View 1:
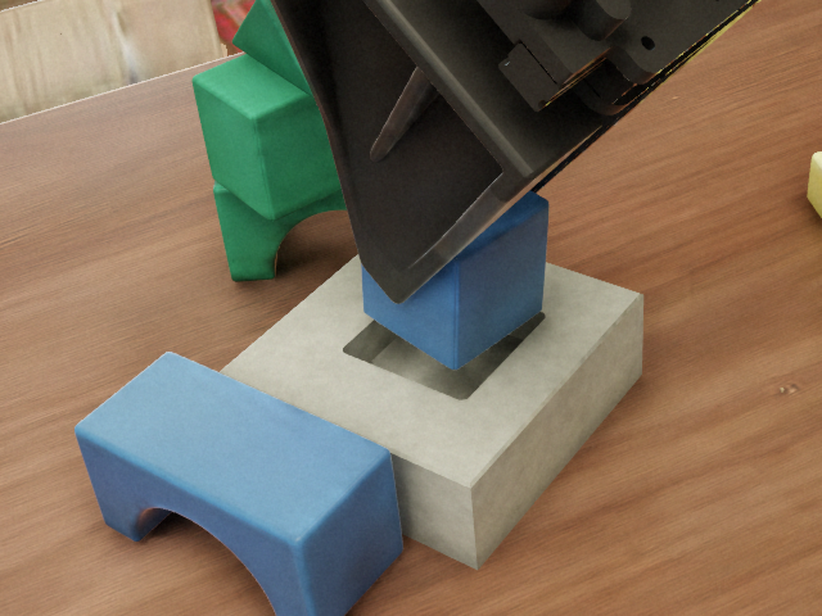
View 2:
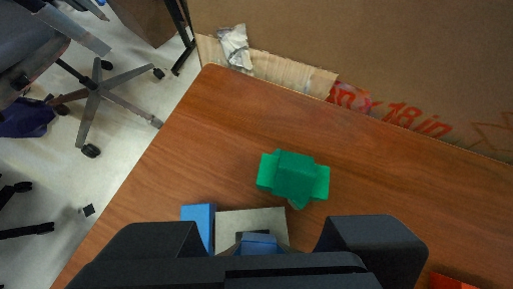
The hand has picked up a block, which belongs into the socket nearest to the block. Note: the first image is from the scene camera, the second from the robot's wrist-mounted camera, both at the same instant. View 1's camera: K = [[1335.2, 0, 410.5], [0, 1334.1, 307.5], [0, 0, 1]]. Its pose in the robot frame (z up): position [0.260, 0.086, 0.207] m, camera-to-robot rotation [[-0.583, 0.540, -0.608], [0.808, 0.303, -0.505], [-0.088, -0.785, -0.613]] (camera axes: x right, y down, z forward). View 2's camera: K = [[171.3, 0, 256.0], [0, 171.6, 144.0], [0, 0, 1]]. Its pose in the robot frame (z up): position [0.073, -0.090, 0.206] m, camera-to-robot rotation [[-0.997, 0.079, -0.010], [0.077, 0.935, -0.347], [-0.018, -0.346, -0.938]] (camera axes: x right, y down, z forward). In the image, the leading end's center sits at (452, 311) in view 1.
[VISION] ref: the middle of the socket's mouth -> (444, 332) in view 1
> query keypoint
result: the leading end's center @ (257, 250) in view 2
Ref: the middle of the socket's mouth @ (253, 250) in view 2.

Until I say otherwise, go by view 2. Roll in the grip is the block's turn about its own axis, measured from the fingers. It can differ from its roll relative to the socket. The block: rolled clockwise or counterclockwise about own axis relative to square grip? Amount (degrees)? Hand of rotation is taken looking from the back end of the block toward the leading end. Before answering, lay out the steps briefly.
Across its leading end, its midline runs from (241, 248) to (273, 251)
Square in the fingers, that would run from (241, 250) to (273, 249)
So it's rolled about 6° clockwise
Final answer: 6° clockwise
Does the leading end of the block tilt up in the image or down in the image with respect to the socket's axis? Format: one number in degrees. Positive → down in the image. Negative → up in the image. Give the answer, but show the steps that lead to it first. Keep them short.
Leading end at (257, 250)
10 mm back along its center line: (257, 254)
If it were straight, that would be at (257, 252)
The difference has a component of 1.1 px down in the image
At about 1.36 px/mm, that's 1.1 / 1.36 = 0.8 mm
Its back end leans asin(0.8 / 10) = 5° that way, so its leading end points up in the image
Final answer: -5
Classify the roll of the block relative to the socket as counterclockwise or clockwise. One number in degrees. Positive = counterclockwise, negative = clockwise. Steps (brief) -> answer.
Across its leading end, its midline runs from (241, 248) to (273, 251)
Matched to the socket, that would run from (241, 251) to (273, 248)
So it's rolled about 9° clockwise
Final answer: -9
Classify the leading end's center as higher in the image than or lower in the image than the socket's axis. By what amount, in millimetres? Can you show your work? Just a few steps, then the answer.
Leading end at (257, 250), socket at (253, 250)
Gap along the axis ≈ 3.0 mm
Pushed straight in, it lands at (257, 249)
Its miss has a component of 0.7 px up in the image
Scale that way ≈ 1.25 px/mm
Offset = 0.7 / 1.25 = 0.6 mm
Final answer: 0.6 mm higher
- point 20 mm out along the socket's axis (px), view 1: (437, 258)
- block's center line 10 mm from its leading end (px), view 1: (453, 275)
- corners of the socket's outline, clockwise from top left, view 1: (339, 351), (427, 271), (548, 314), (464, 402)
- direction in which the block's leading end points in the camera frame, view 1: [0.01, 0.77, 0.64]
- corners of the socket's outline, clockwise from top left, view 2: (235, 231), (269, 228), (273, 269), (236, 272)
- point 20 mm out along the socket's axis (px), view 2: (252, 255)
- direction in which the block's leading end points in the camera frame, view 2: [-0.01, 0.27, 0.96]
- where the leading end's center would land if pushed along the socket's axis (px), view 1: (453, 322)
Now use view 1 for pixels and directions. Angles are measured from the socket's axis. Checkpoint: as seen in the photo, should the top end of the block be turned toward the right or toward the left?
left
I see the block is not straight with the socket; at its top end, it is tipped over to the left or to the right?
It is tipped to the right.
